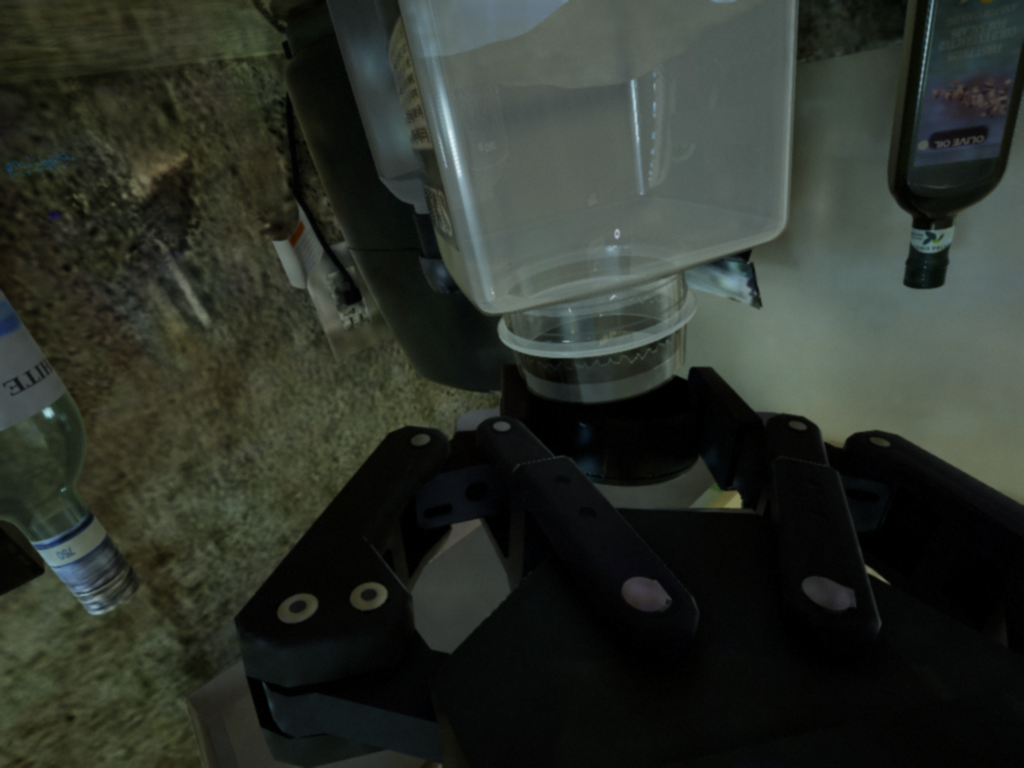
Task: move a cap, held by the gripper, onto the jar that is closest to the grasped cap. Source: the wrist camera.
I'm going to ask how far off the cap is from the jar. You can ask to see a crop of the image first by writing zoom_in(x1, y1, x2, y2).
zoom_in(390, 200, 740, 550)
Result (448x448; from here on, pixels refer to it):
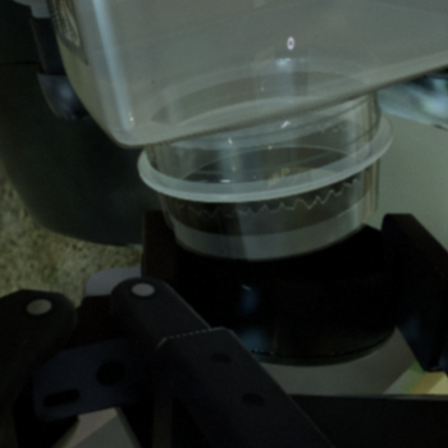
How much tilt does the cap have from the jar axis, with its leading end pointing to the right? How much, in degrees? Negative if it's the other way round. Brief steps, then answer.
Leading end at (284, 239)
10 mm back along its center line: (281, 278)
If it were straight, that would be at (289, 274)
The difference has a component of 8.4 px to the left
At about 4.19 px/mm, that's 8.4 / 4.19 = 2.0 mm
Its rear end leans asin(2.0 / 10) = 12° that way, so its leading end points to the right
Answer: 12
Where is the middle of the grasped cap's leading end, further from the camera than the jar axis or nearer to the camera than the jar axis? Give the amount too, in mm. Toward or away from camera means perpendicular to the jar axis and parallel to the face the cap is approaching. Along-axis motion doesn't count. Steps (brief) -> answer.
Leading end at (284, 239), jar at (269, 207)
Gap along the axis ≈ 8.1 mm
Pushed straight on, it lands at (280, 208)
Its miss has a component of 2.5 px nearer to the camera
Scale that way ≈ 1.9 px/mm
Offset = 2.5 / 1.9 = 1.3 mm
Answer: 1.3 mm nearer
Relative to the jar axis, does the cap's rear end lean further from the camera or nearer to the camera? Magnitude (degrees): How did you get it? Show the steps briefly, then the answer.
Leading end at (284, 239)
10 mm back along its center line: (281, 278)
If it were straight, that would be at (289, 274)
The difference has a component of 3.7 px nearer to the camera
At about 2.19 px/mm, that's 3.7 / 2.19 = 1.7 mm
Its rear end leans asin(1.7 / 10) = 10° that way, so its leading end points further from the camera
Answer: 10 degrees nearer
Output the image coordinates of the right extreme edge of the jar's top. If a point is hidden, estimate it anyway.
(377, 193)
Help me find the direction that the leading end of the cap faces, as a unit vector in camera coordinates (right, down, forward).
[0.02, -0.95, -0.32]
